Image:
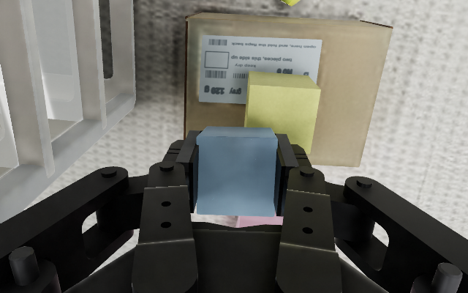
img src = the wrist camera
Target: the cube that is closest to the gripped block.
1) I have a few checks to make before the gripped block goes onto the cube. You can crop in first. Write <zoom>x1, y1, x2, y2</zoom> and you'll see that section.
<zoom>110, 0, 380, 270</zoom>
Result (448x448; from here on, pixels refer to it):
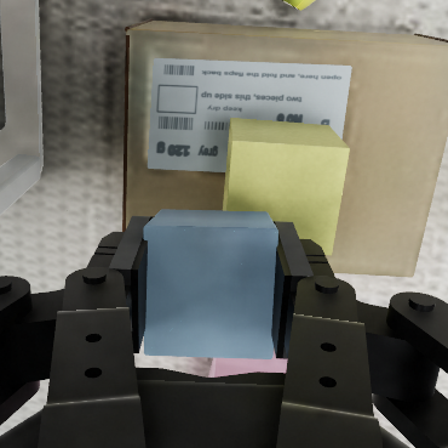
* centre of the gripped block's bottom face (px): (212, 264)
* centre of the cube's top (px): (283, 200)
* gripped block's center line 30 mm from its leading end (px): (209, 288)
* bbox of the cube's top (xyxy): [222, 139, 350, 256]
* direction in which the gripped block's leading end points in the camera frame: [0.04, -0.17, 0.98]
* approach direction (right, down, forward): [0.04, -0.40, 0.92]
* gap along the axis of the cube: 5.5 mm
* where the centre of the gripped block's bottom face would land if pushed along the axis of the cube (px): (213, 256)
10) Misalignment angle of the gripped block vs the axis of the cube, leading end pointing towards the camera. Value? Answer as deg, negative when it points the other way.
-13
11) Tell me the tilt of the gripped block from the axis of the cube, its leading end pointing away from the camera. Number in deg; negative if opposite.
13
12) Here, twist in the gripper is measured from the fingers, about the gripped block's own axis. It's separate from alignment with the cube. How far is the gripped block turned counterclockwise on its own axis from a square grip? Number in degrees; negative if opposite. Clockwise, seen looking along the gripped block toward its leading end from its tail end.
1
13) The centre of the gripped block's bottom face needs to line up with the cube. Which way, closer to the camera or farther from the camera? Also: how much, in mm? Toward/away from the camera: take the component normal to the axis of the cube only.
closer, 17.7 mm
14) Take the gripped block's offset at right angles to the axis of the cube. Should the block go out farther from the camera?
No
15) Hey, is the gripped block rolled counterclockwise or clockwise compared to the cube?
counterclockwise
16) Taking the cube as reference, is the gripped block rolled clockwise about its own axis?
no
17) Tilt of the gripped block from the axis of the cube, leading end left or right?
left
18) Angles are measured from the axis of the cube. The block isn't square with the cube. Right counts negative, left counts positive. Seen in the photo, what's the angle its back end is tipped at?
-2°
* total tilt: 13°
